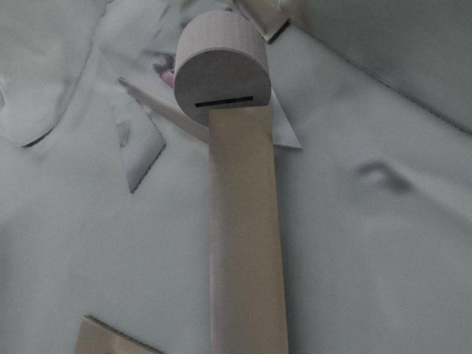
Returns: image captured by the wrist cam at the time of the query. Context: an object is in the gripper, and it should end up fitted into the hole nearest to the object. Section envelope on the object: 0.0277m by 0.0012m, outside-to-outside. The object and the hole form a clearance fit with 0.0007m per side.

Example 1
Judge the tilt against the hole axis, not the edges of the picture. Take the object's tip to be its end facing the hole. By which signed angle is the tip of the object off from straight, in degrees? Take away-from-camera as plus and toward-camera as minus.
-7°
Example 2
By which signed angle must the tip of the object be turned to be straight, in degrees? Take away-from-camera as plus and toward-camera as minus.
+7°
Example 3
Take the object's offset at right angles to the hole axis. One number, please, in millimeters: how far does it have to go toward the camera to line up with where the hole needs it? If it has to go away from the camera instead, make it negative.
-5 mm
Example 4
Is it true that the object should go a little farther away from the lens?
Yes
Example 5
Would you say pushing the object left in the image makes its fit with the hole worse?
No
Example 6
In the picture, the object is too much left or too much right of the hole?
Too much right
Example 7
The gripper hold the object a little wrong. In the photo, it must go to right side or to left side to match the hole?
Left side
